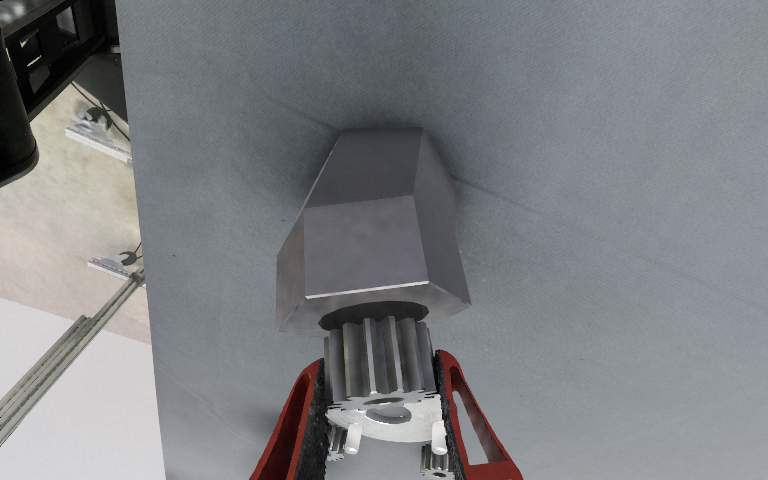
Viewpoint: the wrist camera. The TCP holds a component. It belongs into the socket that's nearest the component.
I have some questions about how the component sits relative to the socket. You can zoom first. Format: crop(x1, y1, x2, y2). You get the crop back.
crop(280, 270, 480, 470)
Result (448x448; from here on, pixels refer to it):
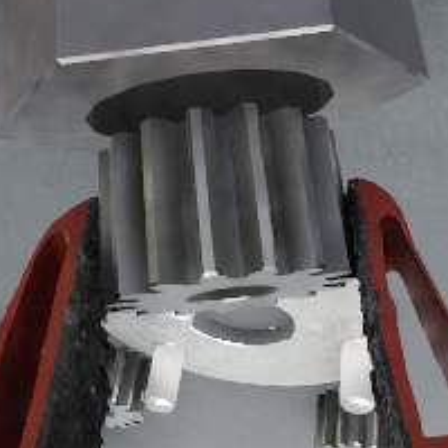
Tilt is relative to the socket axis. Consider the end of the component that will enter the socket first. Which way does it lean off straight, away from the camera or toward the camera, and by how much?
Away from the camera, 4°
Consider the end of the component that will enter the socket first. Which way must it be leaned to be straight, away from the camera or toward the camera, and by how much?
Toward the camera, 4°
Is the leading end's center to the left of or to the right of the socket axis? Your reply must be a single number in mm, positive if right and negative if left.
0.3
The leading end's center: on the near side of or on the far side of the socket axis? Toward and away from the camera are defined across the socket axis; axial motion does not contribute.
Far side
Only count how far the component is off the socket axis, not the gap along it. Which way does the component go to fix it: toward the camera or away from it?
Toward the camera, 6.8 mm.
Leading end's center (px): (216,144)
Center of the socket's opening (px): (211,110)
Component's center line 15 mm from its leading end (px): (225,230)
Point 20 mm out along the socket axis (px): (223,228)
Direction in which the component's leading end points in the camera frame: [-0.11, -0.85, 0.52]
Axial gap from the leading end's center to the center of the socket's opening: 4.5 mm
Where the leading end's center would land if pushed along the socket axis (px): (214,120)
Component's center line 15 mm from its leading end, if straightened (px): (226,231)
